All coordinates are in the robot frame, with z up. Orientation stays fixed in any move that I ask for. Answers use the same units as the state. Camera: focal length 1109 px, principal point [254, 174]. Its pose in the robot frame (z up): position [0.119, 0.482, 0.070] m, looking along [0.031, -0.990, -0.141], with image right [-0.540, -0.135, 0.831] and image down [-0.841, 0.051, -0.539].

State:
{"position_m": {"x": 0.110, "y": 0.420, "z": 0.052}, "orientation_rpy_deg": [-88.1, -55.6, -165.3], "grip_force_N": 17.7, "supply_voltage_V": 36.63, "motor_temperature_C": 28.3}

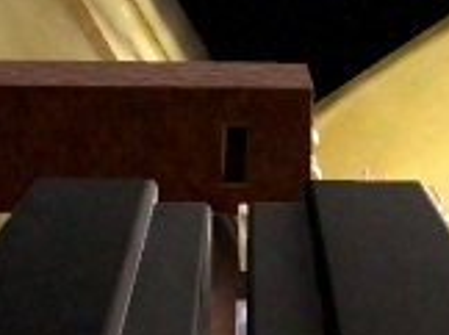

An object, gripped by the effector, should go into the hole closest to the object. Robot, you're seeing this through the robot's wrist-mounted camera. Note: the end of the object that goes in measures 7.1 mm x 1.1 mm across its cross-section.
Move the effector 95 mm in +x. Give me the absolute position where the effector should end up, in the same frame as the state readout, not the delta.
{"x": 0.205, "y": 0.420, "z": 0.052}
